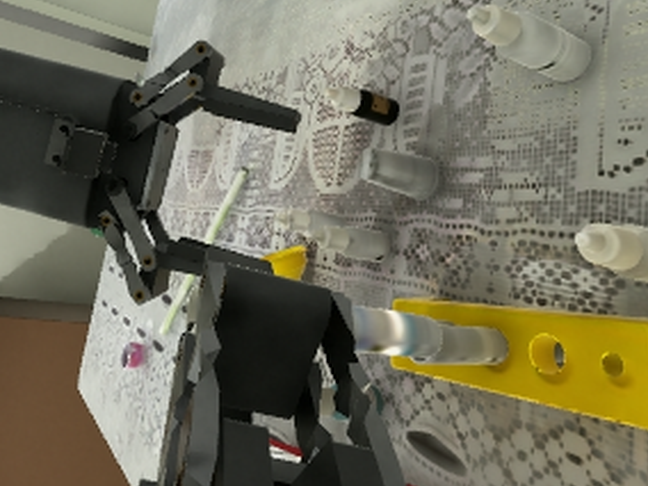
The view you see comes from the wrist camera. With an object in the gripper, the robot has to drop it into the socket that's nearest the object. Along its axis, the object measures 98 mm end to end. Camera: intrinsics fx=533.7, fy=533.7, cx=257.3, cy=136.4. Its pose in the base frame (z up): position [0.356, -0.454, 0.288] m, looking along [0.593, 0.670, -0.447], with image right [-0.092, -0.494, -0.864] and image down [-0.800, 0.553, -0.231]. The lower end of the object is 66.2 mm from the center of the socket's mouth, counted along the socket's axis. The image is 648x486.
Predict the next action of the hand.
Swing the object's rear end 8.8 degrees toward the viewer, pivoting on its leading end. Move the object 2.8 mm toward the bottom of the picture and 3.0 mm toward the viewer. Then guide it straight in.
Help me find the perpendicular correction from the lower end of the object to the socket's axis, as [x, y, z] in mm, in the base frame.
[-3.6, -1.9, 0.0]
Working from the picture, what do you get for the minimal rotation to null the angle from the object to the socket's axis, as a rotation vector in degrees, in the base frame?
[8, -4, 0]
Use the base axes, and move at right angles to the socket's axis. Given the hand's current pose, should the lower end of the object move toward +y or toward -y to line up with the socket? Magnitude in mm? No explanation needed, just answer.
1.9 mm -y
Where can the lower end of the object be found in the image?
[433, 337]
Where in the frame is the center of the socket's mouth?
[546, 354]
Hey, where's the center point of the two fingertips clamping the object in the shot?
[224, 308]
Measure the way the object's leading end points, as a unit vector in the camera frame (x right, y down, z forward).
[0.93, 0.21, 0.31]
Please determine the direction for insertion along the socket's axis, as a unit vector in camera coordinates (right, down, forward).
[0.86, 0.23, 0.45]
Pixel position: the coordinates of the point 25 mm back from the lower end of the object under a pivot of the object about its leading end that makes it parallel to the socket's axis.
[385, 333]
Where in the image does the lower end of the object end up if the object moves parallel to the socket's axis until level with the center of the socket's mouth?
[539, 346]
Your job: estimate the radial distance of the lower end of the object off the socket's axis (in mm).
4.1
